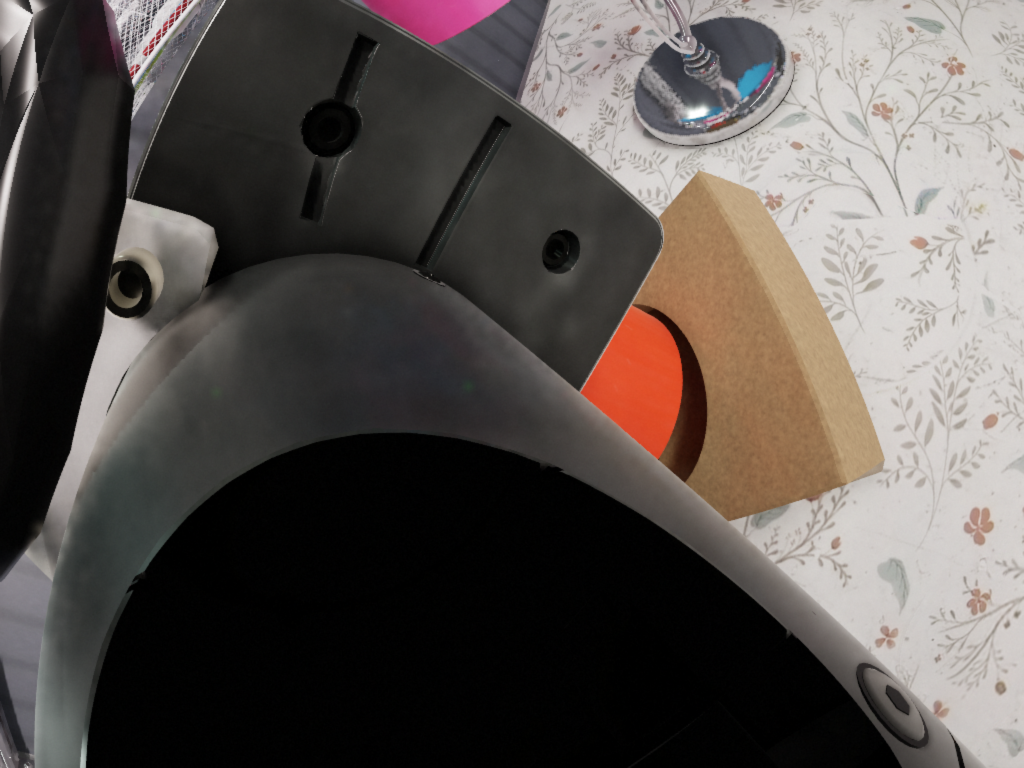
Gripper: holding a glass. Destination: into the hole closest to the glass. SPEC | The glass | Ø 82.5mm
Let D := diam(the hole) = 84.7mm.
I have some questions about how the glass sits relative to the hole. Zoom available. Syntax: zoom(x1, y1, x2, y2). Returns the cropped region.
zoom(400, 170, 820, 590)
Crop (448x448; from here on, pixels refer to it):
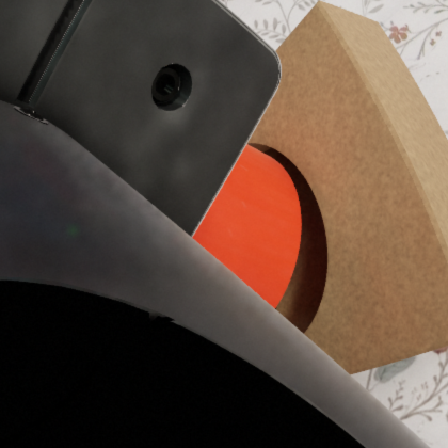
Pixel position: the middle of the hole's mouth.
(248, 249)
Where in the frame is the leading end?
(216, 251)
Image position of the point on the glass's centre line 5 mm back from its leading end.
(207, 247)
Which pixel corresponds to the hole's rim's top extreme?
(234, 146)
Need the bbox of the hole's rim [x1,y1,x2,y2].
[191, 143, 327, 353]
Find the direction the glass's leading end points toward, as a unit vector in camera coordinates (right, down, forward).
[0.83, 0.31, 0.46]
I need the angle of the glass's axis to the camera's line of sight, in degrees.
51°
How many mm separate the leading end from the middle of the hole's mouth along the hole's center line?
15.8 mm
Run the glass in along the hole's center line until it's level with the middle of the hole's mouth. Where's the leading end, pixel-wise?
(248, 247)
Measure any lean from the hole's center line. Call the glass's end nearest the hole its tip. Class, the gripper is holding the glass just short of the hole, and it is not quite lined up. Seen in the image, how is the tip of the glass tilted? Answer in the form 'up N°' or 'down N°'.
down 22°
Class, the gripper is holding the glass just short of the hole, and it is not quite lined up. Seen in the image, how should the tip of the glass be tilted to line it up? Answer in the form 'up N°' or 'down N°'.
up 22°
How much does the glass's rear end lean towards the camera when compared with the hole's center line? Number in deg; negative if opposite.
7
